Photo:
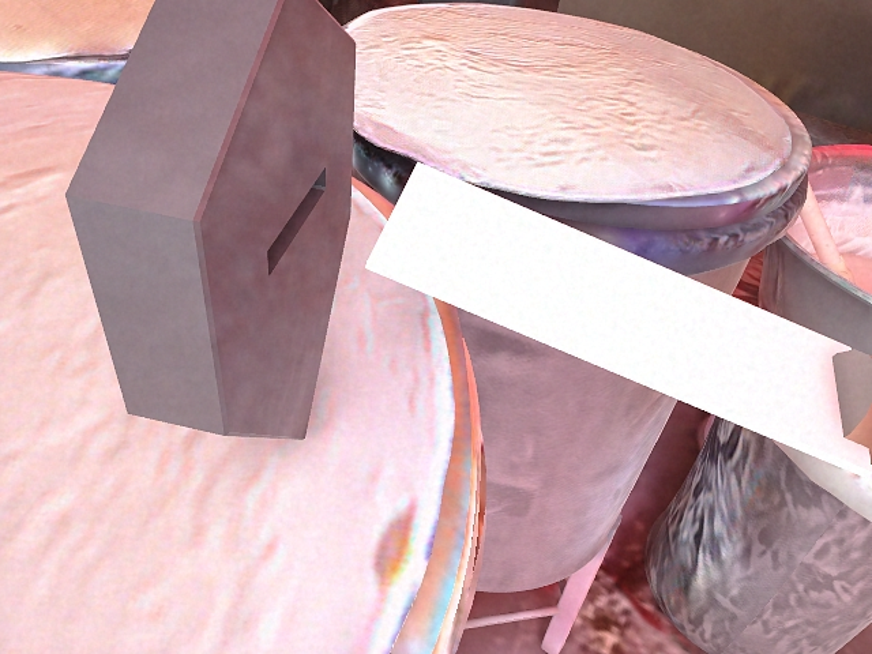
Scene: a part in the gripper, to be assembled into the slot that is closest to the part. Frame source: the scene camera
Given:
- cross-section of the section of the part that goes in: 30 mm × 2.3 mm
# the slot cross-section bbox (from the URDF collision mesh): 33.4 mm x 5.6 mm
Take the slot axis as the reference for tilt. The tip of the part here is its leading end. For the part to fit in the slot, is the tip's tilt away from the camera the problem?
No
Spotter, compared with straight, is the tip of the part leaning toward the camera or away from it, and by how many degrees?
Toward the camera, 5.8°
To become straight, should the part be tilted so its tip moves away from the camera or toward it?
It should be tilted so its tip moves away from the camera.
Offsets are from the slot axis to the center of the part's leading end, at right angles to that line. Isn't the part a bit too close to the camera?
Yes
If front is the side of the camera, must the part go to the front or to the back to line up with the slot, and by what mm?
To the back, 8.5 mm.
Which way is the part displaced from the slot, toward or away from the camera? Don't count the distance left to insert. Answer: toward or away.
toward
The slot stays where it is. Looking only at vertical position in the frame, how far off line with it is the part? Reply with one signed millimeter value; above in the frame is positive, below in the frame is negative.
+4.7 mm
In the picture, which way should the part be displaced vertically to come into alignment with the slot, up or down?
Down
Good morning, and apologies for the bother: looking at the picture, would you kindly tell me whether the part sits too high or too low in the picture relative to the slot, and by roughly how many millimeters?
Too high, by 4.7 mm
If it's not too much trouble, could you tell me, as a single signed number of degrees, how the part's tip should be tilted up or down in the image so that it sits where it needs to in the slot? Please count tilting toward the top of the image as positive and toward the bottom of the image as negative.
-12.3°
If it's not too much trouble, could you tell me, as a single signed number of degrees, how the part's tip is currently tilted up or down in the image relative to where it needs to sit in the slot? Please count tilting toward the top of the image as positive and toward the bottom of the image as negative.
+12.3°
